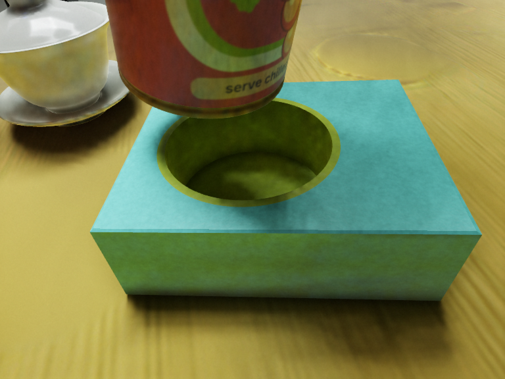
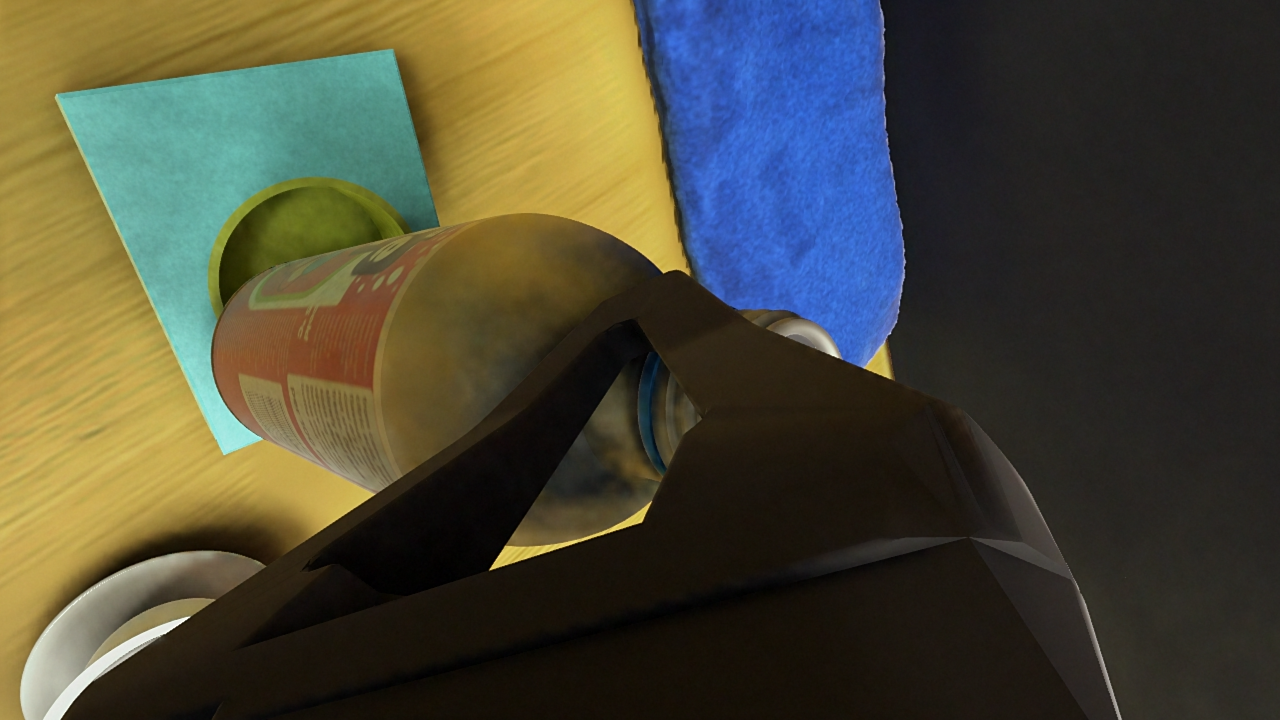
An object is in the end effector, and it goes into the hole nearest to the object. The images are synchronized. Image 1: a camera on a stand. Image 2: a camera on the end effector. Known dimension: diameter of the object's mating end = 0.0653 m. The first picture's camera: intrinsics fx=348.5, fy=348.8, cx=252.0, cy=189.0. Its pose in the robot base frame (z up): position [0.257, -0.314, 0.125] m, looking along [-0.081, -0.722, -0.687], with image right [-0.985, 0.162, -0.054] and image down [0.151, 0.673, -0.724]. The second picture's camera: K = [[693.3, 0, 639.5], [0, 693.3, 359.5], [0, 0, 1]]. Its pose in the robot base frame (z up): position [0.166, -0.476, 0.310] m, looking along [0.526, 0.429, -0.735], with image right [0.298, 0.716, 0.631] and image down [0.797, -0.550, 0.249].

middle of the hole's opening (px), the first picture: (247, 141)
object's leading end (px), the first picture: (204, 67)
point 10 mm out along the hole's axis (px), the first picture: (246, 120)
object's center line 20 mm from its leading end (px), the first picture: (205, 17)
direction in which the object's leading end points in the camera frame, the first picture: [-0.12, 0.64, 0.76]
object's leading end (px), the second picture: (319, 354)
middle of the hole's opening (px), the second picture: (326, 281)
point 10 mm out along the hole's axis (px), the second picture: (334, 286)
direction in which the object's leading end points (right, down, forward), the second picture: [-0.67, -0.04, 0.74]
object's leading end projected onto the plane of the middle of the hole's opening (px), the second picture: (299, 338)
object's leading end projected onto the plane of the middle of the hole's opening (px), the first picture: (212, 121)

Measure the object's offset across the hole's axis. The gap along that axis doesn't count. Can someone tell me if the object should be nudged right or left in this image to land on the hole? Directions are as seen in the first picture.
It should be nudged right.

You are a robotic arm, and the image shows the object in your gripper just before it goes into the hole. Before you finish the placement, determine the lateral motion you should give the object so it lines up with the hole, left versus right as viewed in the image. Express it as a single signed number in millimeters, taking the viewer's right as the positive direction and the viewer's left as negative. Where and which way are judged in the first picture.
+14.3 mm

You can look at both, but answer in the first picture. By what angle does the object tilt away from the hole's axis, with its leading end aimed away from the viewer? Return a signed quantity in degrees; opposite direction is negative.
7.7

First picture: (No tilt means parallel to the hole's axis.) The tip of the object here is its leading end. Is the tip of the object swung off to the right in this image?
No.

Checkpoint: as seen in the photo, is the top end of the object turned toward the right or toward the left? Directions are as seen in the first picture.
right

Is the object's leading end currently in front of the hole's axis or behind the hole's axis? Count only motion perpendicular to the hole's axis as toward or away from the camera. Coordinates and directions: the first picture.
behind
